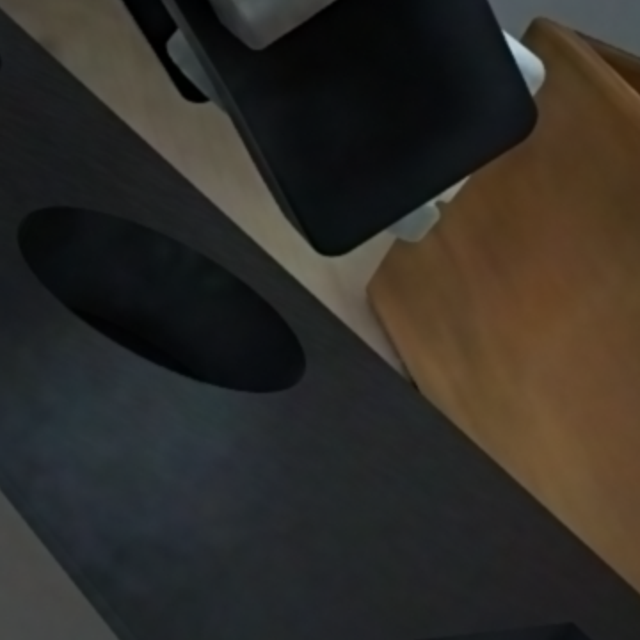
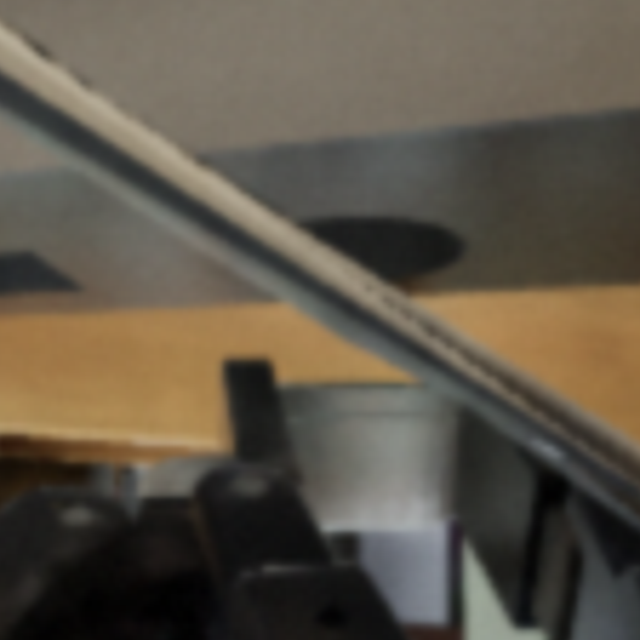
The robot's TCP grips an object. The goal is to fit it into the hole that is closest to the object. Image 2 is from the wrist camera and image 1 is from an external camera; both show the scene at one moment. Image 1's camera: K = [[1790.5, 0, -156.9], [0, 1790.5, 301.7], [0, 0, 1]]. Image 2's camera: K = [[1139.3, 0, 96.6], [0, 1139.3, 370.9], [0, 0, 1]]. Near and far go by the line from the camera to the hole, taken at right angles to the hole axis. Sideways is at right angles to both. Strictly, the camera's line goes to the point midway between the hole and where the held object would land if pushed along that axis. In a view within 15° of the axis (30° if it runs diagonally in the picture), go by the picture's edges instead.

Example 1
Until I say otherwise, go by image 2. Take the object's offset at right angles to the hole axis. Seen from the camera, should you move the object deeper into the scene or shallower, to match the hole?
Shallower
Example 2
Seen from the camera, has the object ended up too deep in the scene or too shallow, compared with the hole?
Too deep
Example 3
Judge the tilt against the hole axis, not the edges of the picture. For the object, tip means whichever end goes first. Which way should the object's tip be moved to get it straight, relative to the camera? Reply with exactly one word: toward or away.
away
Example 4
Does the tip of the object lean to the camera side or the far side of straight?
It leans to the camera side, by 13°.
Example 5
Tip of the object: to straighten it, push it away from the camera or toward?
Away
